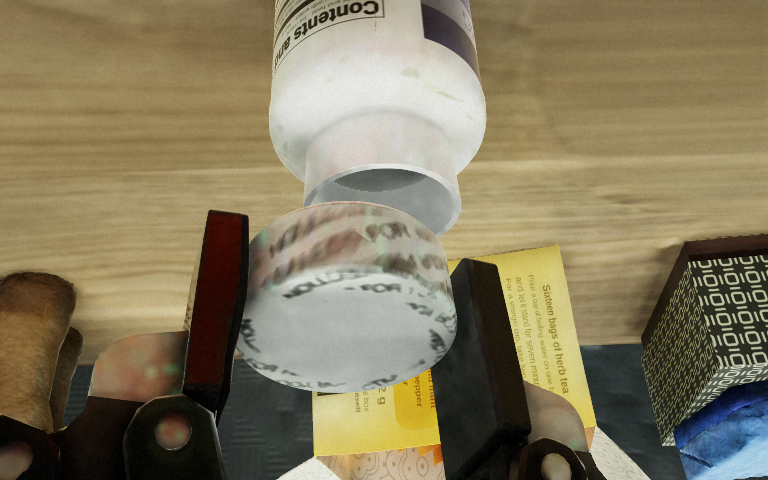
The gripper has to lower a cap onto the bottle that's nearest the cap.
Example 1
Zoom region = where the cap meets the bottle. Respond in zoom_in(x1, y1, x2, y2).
zoom_in(200, 70, 550, 420)
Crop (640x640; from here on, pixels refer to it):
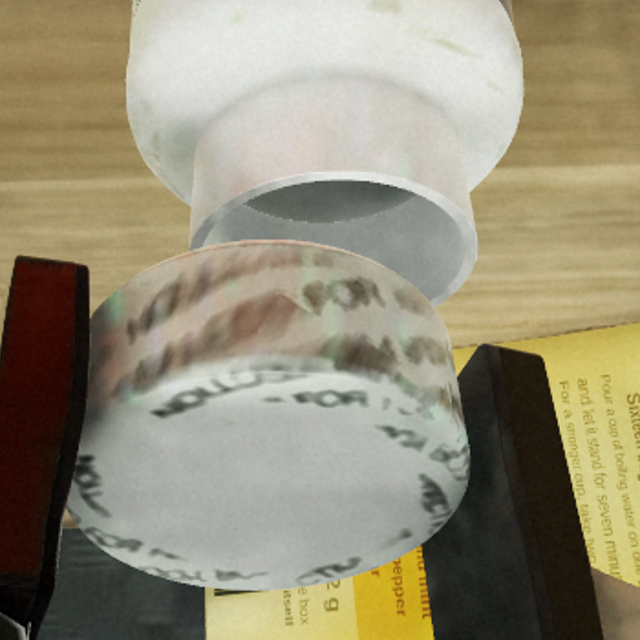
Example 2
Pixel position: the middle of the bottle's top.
(333, 261)
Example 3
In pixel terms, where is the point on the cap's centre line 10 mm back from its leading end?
(268, 437)
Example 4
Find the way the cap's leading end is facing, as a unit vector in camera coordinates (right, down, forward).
[-0.06, -0.76, 0.65]
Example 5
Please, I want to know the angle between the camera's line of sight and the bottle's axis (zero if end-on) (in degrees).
55.9
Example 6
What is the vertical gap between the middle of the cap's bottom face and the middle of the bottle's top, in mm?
10.5
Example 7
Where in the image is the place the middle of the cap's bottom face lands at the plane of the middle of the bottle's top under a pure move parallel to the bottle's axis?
(264, 275)
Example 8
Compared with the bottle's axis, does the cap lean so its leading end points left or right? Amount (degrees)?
0.7° left
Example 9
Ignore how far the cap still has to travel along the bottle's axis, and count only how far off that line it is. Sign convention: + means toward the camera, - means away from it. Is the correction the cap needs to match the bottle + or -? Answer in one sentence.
The correction is +.
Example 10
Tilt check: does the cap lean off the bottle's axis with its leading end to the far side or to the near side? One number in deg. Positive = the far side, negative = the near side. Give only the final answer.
8.7
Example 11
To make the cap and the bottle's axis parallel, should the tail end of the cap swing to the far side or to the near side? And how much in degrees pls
8.7° to the far side
